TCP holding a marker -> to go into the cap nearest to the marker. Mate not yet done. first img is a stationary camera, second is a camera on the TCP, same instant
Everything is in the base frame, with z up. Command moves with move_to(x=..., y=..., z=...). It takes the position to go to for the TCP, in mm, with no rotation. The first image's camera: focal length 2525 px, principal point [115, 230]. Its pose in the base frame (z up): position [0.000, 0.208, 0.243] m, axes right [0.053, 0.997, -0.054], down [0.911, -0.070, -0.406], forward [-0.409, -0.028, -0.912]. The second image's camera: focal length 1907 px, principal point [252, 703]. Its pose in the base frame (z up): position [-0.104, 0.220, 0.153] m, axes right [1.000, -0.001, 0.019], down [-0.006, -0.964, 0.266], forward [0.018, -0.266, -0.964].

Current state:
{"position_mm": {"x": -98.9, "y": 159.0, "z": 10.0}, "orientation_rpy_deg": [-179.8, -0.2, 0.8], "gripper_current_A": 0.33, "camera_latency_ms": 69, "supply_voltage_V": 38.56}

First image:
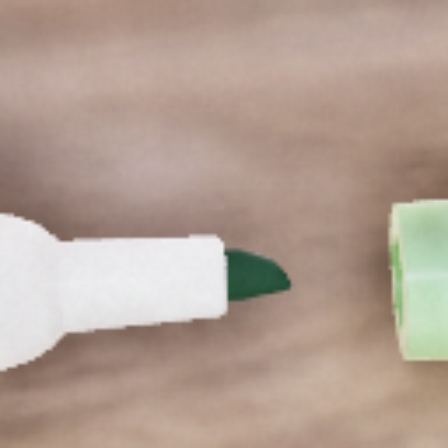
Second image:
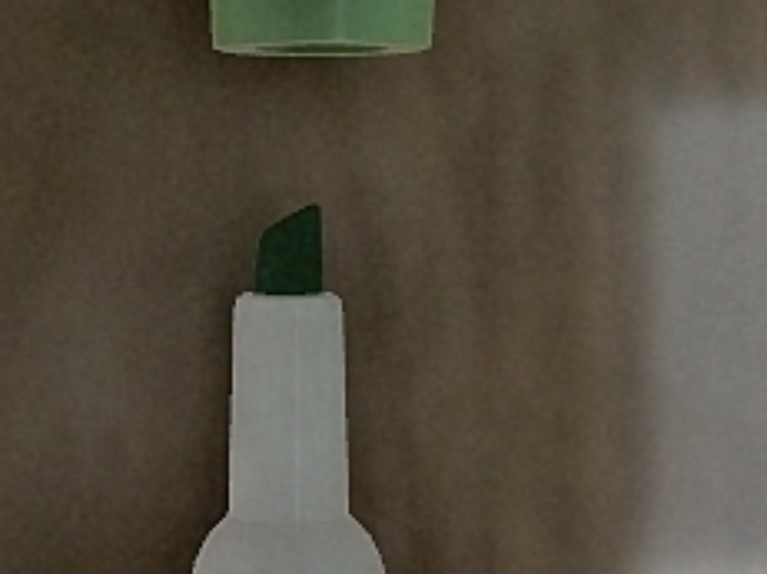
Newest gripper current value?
0.33 A
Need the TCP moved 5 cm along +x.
move_to(x=-48.9, y=159.0, z=10.0)
